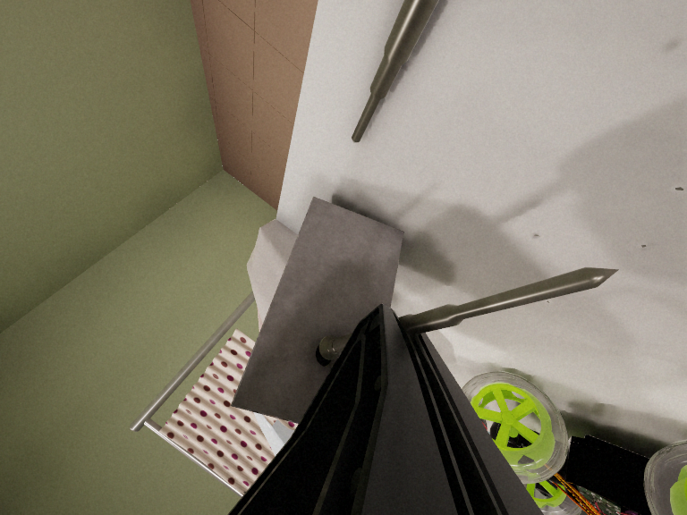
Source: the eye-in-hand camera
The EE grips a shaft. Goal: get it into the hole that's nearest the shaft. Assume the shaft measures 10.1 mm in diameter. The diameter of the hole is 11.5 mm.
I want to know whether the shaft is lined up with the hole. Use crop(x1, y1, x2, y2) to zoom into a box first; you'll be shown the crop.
crop(290, 300, 390, 400)
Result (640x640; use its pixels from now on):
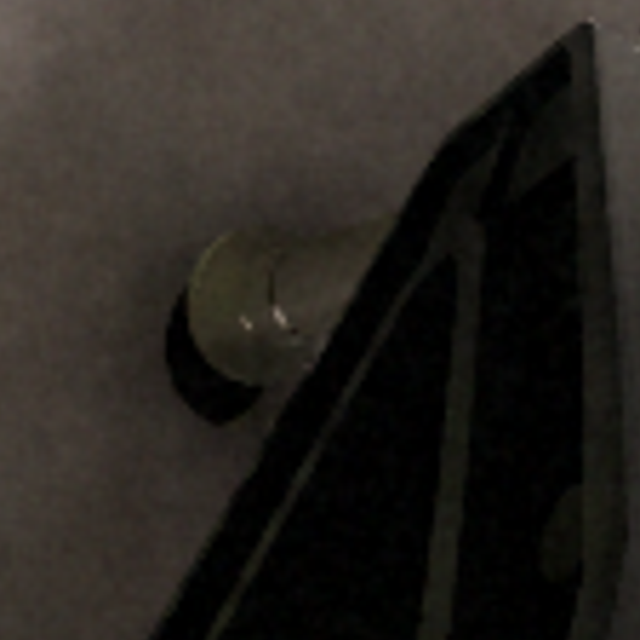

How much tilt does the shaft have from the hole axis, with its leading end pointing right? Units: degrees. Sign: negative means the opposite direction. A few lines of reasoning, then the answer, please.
Leading end at [252, 305]
10 mm back along its center line: [310, 289]
If it were straight, that would be at [285, 295]
The difference has a component of 25.0 px right
At about 15.01 px/mm, that's 25.0 / 15.01 = 1.7 mm
Its back end leans asin(1.7 / 10) = 10° that way, so its leading end points left
Final answer: -10

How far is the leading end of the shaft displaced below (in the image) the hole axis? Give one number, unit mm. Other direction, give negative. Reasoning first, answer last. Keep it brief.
Leading end at [252, 305], hole at [244, 342]
Gap along the axis ≈ 5.5 mm
Pushed straight in, it lands at [236, 310]
Its miss has a component of 32.4 px up in the image
Scale that way ≈ 14.75 px/mm
Offset = 32.4 / 14.75 = 2.2 mm
Final answer: -2.2

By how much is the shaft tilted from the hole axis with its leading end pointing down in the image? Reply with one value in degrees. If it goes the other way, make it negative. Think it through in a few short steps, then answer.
Leading end at [252, 305]
10 mm back along its center line: [310, 289]
If it were straight, that would be at [285, 295]
The difference has a component of 6.4 px up in the image
At about 16.43 px/mm, that's 6.4 / 16.43 = 0.4 mm
Its back end leans asin(0.4 / 10) = 2° that way, so its leading end points down in the image
Final answer: 2

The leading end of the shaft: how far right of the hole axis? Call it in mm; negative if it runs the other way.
-0.6

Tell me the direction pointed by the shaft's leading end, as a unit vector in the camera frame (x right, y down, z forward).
[-0.42, 0.39, 0.82]

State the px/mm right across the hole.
13.5
